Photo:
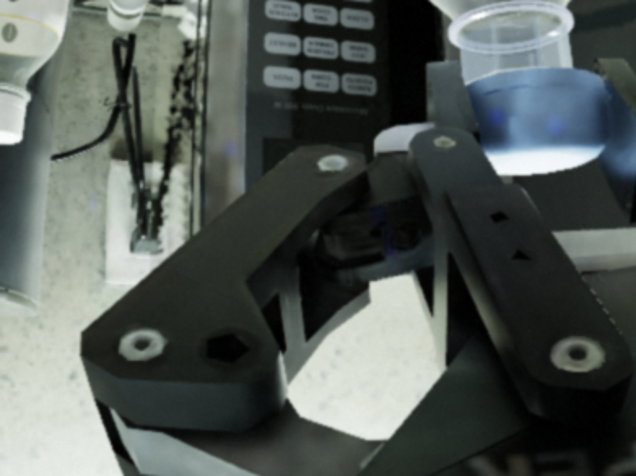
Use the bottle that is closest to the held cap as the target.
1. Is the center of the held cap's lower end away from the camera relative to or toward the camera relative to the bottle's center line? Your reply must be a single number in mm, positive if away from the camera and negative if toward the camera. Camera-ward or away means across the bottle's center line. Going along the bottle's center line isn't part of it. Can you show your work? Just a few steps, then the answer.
Leading end at [529, 90], bottle at [518, 86]
Gap along the axis ≈ 4.4 mm
Pushed straight on, it lands at [527, 71]
Its miss has a component of 13.5 px toward the camera
Scale that way ≈ 1.36 px/mm
Offset = 13.5 / 1.36 = 9.9 mm
=> -9.9

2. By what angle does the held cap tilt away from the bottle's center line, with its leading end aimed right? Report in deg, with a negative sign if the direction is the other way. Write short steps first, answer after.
Leading end at [529, 90]
10 mm back along its center line: [533, 134]
If it were straight, that would be at [534, 134]
The difference has a component of 0.8 px left
At about 4.65 px/mm, that's 0.8 / 4.65 = 0.2 mm
Its back end leans asin(0.2 / 10) = 1° that way, so its leading end points right
=> 1

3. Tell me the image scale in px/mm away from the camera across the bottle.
1.3

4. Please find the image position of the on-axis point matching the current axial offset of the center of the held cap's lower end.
[520, 104]
